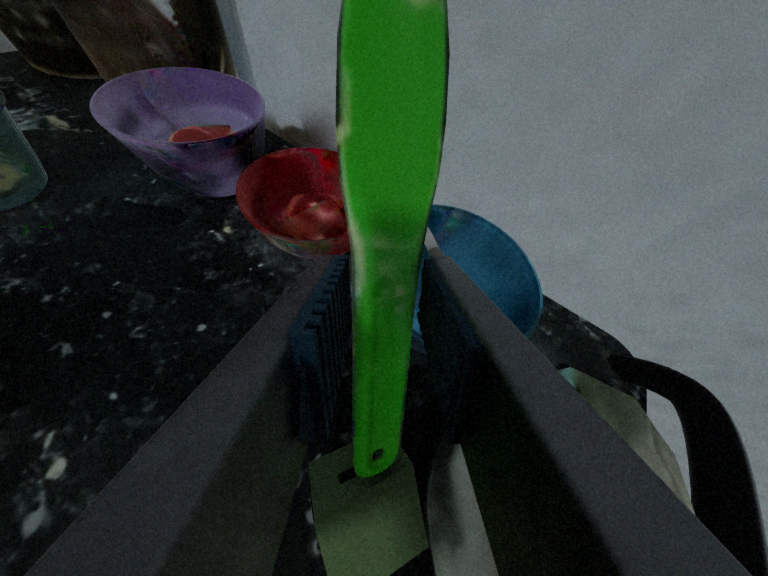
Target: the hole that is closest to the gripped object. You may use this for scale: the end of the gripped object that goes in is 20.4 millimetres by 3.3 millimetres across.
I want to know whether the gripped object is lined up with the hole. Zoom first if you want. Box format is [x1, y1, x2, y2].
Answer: [270, 276, 570, 576]
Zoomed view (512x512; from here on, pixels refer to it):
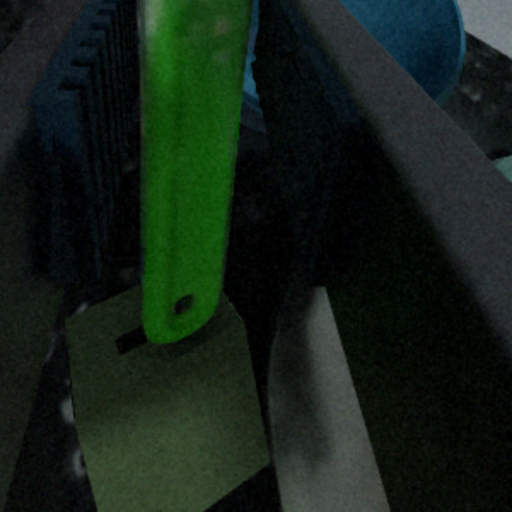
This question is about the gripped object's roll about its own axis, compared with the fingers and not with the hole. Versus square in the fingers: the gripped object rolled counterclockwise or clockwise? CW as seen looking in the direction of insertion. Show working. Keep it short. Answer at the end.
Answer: Across its leading end, its midline runs from (159, 343) to (203, 321)
Square in the fingers, that would run from (157, 331) to (206, 332)
So it's rolled about 26° counterclockwise
So: Counterclockwise
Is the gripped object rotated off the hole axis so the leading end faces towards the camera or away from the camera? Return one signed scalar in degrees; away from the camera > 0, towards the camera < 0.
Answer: 14
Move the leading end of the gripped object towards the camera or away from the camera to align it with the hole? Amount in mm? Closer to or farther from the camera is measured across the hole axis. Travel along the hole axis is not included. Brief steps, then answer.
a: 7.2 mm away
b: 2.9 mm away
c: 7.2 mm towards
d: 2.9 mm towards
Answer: Leading end at (182, 331), hole at (159, 325)
Gap along the axis ≈ 2.8 mm
Pushed straight in, it lands at (184, 342)
Its miss has a component of 24.8 px towards the camera
Scale that way ≈ 3.46 px/mm
Offset = 24.8 / 3.46 = 7.2 mm
So: a
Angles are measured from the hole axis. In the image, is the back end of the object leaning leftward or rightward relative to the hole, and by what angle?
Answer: Rightward, 10°
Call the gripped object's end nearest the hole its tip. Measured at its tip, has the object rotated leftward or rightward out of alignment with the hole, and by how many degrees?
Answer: Leftward, 10°
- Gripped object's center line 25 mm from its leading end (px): (186, 253)
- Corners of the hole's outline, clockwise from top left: (114, 338), (195, 297), (203, 311), (119, 356)
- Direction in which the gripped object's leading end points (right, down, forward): [-0.05, 0.94, 0.33]
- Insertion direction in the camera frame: [0.18, 0.97, 0.14]
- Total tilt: 17 degrees
